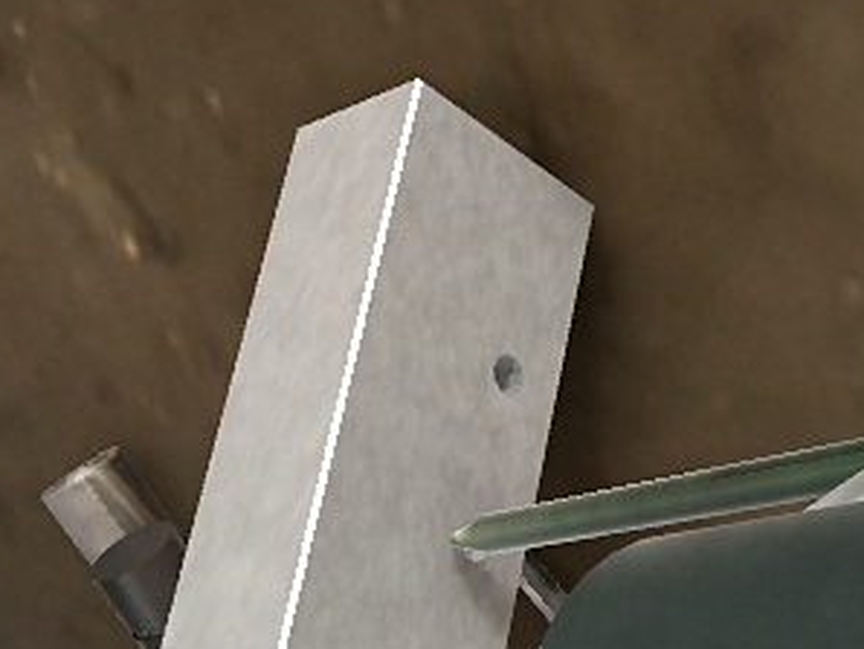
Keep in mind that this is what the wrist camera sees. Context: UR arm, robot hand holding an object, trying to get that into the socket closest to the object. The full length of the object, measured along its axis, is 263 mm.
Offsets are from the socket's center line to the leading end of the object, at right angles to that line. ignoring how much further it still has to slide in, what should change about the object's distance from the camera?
make it farther
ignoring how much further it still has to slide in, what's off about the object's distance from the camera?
it's too close
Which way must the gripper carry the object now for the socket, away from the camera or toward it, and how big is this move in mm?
Away from the camera, 6 mm.
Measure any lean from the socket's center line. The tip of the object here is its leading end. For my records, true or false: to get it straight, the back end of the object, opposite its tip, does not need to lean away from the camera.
False
